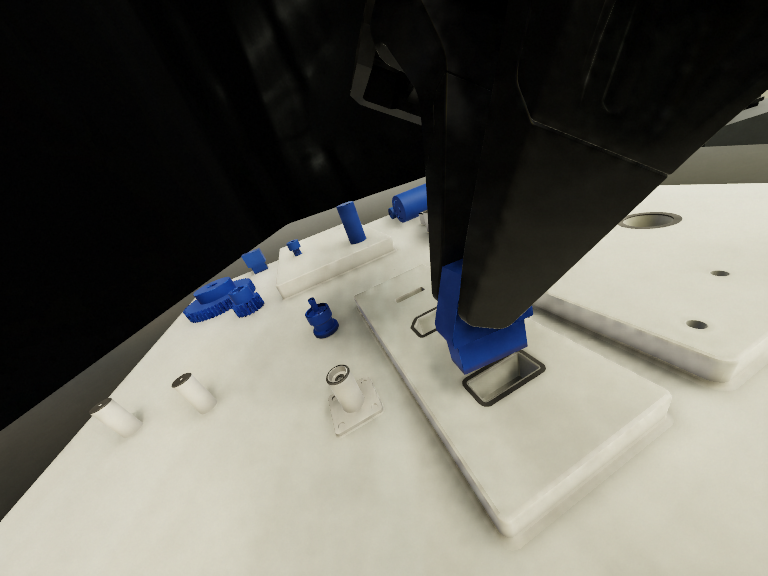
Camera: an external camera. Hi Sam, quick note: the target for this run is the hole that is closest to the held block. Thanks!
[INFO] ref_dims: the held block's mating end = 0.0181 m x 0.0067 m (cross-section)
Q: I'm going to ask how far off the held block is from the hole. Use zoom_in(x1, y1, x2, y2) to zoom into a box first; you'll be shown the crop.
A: zoom_in(400, 310, 580, 490)
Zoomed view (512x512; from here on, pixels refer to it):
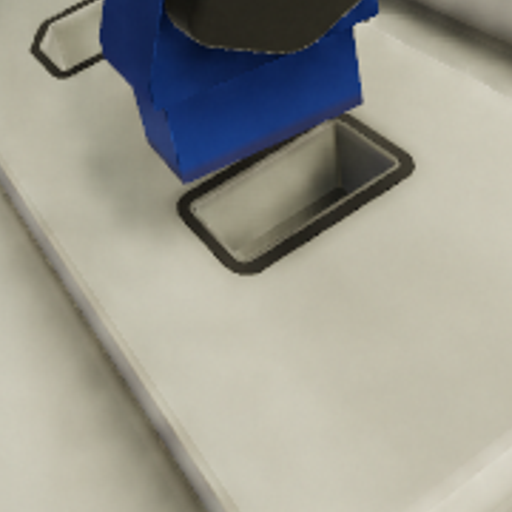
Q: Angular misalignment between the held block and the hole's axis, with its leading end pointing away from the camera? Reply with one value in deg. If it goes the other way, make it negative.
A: -7
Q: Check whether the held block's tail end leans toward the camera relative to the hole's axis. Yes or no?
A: no
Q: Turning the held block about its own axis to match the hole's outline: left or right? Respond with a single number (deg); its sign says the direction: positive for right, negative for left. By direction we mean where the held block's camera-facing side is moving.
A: 6
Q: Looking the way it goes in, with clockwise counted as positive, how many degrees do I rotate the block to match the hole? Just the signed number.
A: -6
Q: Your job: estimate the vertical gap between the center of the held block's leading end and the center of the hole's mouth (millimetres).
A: 13.3 mm
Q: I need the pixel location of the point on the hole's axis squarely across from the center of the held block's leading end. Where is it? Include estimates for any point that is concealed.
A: (281, 90)
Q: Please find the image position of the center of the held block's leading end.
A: (252, 123)
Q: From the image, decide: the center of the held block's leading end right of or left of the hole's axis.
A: left
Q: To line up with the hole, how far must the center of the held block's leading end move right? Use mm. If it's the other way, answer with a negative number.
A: 2.9
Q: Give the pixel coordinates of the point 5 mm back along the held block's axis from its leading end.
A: (242, 78)
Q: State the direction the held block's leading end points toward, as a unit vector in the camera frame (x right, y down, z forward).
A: [0.31, 0.89, 0.33]
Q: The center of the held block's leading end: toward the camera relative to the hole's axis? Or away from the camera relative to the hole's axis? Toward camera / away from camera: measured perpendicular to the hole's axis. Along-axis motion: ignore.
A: toward
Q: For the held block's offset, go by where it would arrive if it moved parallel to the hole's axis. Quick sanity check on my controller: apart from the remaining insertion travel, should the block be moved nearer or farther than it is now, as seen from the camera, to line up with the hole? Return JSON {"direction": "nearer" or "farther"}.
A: {"direction": "farther"}
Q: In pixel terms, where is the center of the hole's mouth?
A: (292, 185)
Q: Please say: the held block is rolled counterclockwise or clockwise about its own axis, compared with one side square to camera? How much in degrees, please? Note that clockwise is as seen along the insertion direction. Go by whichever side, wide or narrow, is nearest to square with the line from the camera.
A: counterclockwise, 28°
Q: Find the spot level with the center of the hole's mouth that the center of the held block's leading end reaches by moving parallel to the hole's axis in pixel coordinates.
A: (265, 218)
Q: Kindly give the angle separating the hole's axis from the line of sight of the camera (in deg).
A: 40°
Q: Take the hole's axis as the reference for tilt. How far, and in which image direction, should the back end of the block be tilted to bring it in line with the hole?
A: 3° to the right
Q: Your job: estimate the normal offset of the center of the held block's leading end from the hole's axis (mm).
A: 5.1 mm
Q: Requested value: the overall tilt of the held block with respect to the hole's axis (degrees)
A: 7°
